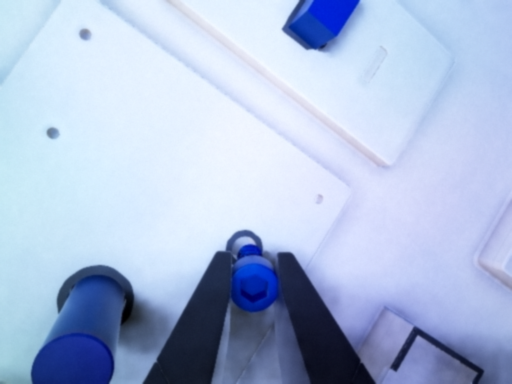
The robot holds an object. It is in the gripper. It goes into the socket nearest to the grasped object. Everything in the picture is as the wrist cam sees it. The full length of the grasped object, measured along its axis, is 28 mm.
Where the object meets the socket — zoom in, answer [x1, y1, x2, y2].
[220, 200, 320, 300]
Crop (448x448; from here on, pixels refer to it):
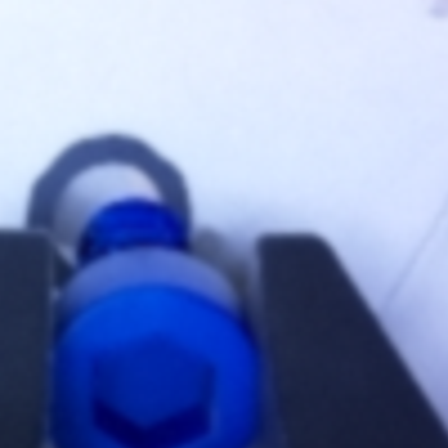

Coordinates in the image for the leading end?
[133, 250]

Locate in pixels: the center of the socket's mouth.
[109, 221]

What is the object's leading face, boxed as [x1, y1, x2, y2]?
[76, 195, 189, 305]

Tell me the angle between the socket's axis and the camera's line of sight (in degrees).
20

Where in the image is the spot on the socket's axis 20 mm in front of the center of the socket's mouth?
[186, 291]

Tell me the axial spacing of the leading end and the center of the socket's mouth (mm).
8

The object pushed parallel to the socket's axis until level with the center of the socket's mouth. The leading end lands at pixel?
[105, 225]

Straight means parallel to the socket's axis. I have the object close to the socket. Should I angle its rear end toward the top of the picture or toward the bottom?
Top

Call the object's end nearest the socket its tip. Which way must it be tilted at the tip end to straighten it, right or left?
left

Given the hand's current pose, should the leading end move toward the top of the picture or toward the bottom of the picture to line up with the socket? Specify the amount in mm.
0 mm
